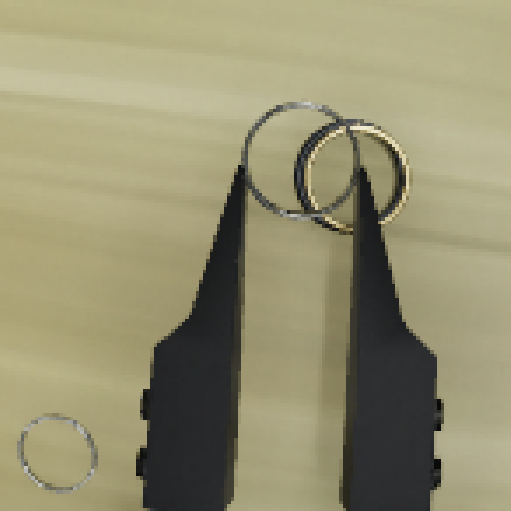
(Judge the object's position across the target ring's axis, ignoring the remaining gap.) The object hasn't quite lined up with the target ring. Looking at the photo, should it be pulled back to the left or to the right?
It should be pulled back to the right.
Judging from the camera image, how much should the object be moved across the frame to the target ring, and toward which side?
12 mm toward the right
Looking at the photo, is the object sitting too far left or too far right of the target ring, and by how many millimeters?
Too far left, 12 mm
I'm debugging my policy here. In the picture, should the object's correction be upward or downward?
Downward
